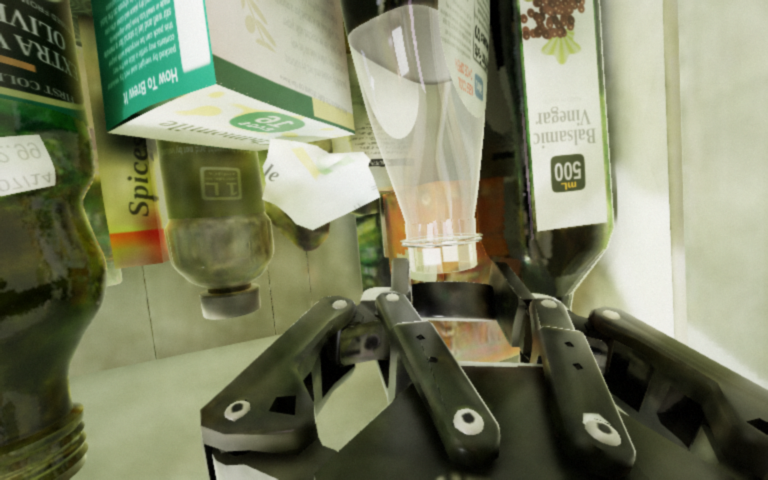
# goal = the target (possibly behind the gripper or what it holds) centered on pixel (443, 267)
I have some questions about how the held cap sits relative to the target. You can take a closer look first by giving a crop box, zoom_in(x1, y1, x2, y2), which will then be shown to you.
zoom_in(390, 210, 550, 370)
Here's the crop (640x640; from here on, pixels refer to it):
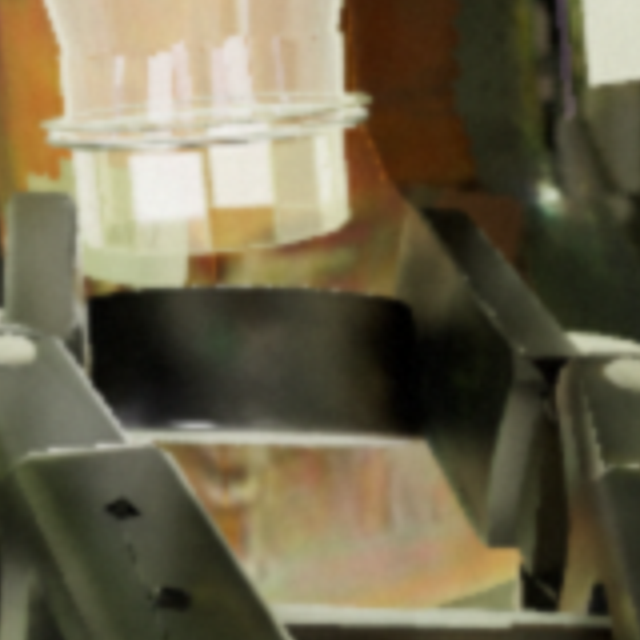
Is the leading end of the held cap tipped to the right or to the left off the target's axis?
right
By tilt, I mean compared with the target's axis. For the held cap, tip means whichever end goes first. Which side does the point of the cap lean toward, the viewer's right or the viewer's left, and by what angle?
The viewer's right, 3°
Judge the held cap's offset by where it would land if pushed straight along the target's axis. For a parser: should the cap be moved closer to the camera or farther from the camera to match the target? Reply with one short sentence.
It should be moved farther from the camera.
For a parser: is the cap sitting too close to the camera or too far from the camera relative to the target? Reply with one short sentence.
It is too close to the camera.
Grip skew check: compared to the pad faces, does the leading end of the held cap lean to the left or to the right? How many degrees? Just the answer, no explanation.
left, 1°
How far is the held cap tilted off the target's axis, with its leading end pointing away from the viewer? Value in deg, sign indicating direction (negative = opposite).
20
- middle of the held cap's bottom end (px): (240, 305)
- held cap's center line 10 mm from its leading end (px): (243, 392)
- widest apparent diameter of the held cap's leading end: 336 px
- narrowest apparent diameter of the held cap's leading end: 40 px
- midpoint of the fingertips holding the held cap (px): (229, 272)
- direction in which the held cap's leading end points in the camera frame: [0.02, -0.97, 0.25]
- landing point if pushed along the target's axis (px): (236, 248)
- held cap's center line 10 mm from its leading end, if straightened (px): (247, 389)
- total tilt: 20°
